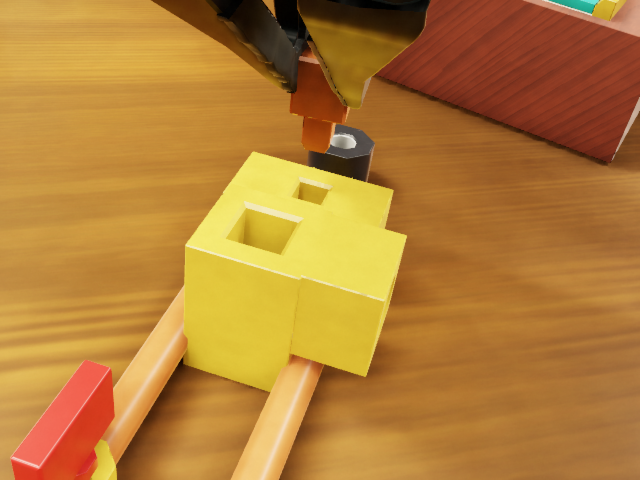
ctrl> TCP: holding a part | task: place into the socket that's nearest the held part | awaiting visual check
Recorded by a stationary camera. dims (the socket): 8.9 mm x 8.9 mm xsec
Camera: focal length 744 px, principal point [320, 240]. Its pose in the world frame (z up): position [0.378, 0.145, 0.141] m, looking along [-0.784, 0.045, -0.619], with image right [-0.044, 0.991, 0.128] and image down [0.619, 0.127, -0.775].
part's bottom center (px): [316, 146]
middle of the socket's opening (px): [310, 190]
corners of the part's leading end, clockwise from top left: [307, 137], [330, 142], [325, 155], [302, 150]
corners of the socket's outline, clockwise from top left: [299, 177], [331, 186], [322, 204], [289, 195]
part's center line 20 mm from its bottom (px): [324, 83]
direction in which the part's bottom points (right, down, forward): [-0.11, 0.74, 0.66]
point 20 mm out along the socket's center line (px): [319, 129]
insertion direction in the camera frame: [-0.13, 0.77, 0.62]
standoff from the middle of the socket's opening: 11.4 mm
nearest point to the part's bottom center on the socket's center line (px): [315, 157]
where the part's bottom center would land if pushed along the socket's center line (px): [311, 180]
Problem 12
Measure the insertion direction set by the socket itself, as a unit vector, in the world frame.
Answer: [0.00, 0.00, -1.00]
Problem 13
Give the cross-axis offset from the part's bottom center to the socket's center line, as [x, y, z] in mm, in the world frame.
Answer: [5.6, 0.0, 0.0]
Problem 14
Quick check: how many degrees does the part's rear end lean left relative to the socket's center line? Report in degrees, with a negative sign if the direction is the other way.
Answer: 1
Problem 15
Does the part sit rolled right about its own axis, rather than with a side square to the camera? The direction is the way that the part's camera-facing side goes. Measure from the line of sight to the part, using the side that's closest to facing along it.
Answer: no
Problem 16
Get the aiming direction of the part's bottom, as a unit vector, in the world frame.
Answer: [-0.05, 0.01, -1.00]
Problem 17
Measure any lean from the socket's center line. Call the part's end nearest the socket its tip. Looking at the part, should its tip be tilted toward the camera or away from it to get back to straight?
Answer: toward
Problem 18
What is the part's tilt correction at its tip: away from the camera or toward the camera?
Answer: The tip needs 3° toward the camera.
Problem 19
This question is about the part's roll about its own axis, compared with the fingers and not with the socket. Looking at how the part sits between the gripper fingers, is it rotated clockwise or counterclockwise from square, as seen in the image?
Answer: Counterclockwise
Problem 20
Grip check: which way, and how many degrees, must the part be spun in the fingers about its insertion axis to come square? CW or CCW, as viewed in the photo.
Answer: CW 7°
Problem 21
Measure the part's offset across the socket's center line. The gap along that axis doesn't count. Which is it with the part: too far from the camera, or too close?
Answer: Too far from the camera, 5.6 mm.
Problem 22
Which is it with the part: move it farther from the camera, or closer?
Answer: Move it closer to the camera, 5.6 mm.
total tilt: 3°
